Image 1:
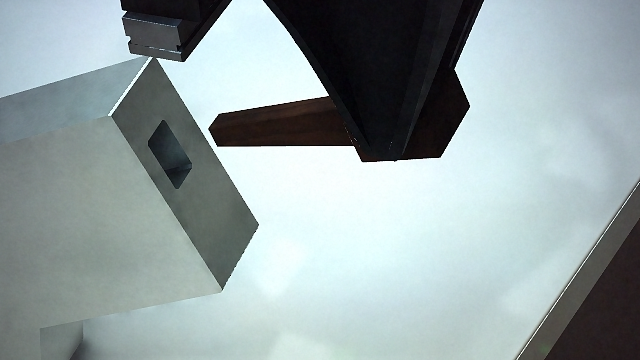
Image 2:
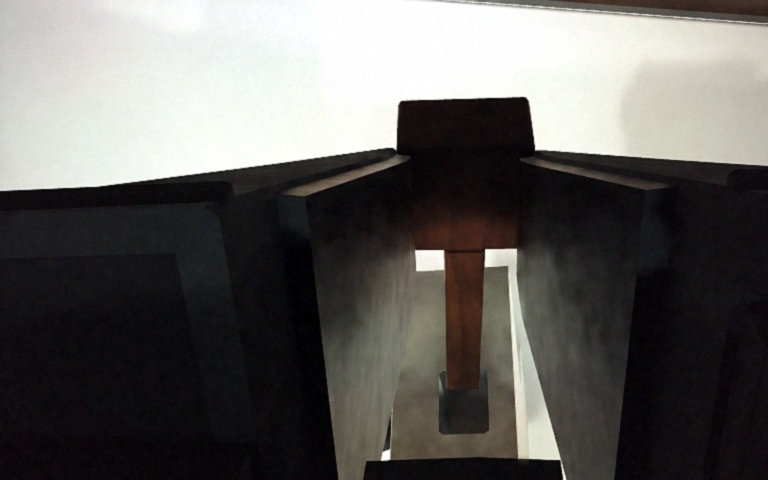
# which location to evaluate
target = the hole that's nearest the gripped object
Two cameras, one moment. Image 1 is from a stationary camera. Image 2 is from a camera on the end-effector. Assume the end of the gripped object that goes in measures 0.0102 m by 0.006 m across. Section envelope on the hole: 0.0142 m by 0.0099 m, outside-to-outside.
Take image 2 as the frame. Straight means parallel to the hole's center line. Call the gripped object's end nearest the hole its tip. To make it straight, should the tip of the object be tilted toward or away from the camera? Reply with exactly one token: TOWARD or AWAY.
AWAY
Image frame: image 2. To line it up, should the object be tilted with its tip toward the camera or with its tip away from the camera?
Tilt it 5° with its tip away from the camera.
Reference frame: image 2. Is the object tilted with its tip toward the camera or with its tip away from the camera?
It's tilted 5° with its tip toward the camera.
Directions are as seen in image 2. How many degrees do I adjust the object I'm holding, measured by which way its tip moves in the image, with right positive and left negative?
7°
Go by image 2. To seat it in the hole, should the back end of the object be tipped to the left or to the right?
left
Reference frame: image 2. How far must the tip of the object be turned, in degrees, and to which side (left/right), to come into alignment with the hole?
7 degrees, right
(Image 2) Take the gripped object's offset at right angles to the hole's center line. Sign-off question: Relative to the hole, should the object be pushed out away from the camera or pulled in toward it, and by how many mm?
Out away from the camera, 4.1 mm
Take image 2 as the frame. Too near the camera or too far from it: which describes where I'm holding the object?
Too near the camera.
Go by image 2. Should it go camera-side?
No.
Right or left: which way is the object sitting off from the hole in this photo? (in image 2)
right
